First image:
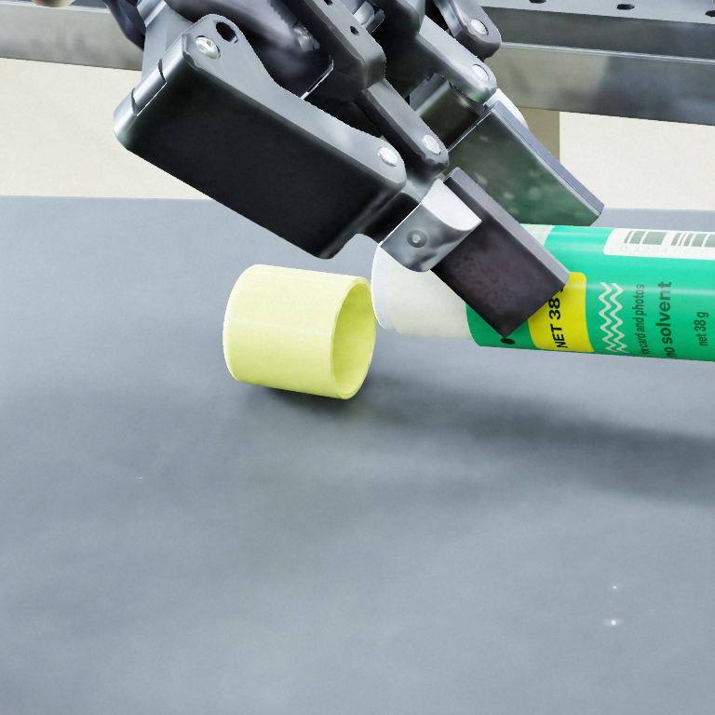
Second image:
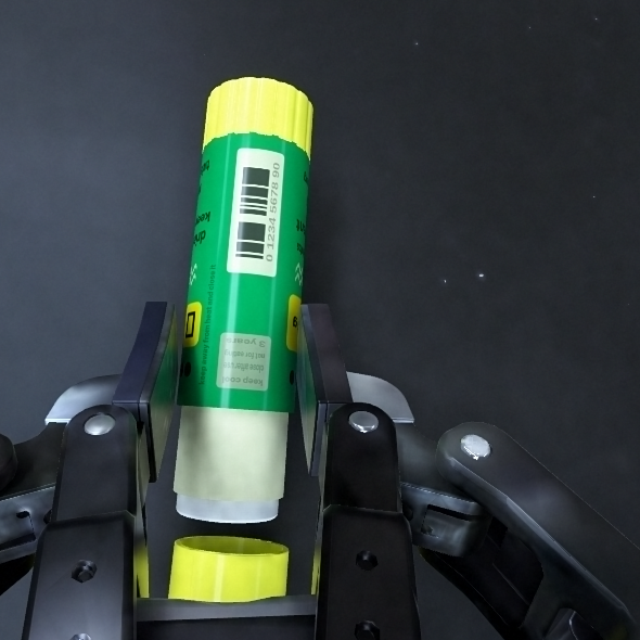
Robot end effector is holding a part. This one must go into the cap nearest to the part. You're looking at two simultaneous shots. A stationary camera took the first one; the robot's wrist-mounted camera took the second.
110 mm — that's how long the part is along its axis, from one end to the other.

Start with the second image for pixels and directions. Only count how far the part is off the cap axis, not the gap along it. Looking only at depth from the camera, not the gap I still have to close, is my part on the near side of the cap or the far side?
It's on the near side.
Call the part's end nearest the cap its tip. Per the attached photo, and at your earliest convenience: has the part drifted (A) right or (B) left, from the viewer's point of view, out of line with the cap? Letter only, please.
B
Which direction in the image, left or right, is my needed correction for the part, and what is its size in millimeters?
Right, 2 mm
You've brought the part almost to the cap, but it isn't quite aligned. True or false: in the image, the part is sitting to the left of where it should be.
True
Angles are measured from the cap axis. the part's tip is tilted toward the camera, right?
no
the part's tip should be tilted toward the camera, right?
yes
